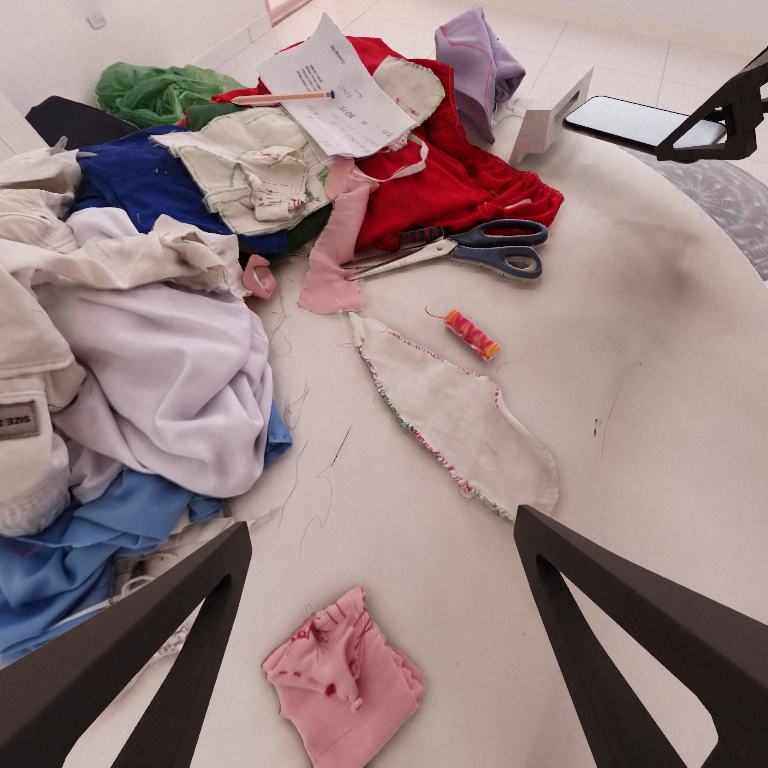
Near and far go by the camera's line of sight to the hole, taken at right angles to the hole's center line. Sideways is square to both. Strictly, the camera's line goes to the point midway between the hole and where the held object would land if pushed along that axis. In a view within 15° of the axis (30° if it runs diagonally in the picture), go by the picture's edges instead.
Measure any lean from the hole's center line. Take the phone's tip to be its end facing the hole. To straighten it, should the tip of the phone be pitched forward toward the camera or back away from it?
The tip should be pitched forward toward the camera.

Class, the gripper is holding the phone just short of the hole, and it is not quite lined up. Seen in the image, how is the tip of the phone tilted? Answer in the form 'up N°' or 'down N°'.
up 11°

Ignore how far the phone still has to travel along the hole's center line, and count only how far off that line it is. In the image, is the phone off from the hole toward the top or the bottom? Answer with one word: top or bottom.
bottom
